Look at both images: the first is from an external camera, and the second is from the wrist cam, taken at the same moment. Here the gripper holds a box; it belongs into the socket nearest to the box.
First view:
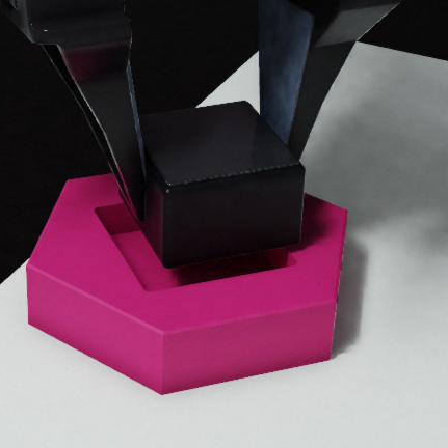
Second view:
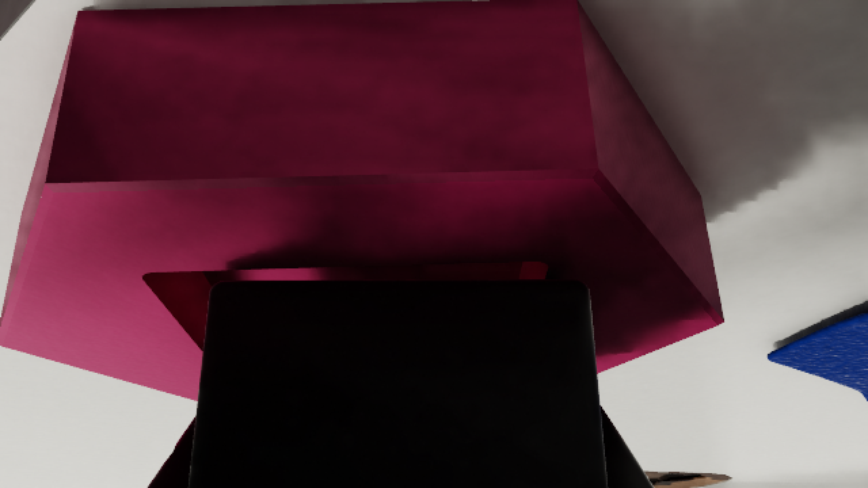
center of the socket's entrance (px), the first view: (193, 235)
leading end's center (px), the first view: (207, 220)
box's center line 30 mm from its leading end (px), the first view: (209, 142)
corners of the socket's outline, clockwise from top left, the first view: (92, 208), (234, 185), (299, 264), (145, 292)
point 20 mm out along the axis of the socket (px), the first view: (195, 183)
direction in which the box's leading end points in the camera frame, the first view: [-0.01, 0.82, 0.58]
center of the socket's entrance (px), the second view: (361, 336)
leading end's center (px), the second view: (403, 336)
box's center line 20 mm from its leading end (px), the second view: (403, 471)
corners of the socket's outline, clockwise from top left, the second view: (137, 272), (550, 261), (514, 379), (232, 387)
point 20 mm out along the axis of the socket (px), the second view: (360, 464)
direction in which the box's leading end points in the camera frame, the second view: [-0.01, -0.91, 0.41]
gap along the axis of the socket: 2.0 mm
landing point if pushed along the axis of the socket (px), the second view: (403, 324)
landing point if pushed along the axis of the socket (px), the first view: (206, 225)
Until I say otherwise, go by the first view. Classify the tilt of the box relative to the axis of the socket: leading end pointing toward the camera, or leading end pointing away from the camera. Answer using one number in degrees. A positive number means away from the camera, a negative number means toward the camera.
1.1
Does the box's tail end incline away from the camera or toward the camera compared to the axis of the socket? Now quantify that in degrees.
toward, 1.1°
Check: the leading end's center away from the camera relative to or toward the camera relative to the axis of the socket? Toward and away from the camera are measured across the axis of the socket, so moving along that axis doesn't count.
away
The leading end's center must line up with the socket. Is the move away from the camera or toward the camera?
toward
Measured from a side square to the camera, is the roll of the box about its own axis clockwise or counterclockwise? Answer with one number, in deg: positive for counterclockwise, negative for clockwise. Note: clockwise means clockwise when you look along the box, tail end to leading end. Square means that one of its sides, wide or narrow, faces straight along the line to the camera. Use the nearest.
21.5
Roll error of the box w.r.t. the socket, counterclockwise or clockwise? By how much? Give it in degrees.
clockwise, 0.9°
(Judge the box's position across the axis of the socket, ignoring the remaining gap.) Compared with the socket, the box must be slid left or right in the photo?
Left
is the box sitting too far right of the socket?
yes
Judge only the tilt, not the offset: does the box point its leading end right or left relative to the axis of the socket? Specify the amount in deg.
right, 0.8°
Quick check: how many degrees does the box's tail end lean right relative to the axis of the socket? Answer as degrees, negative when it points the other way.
-0.8
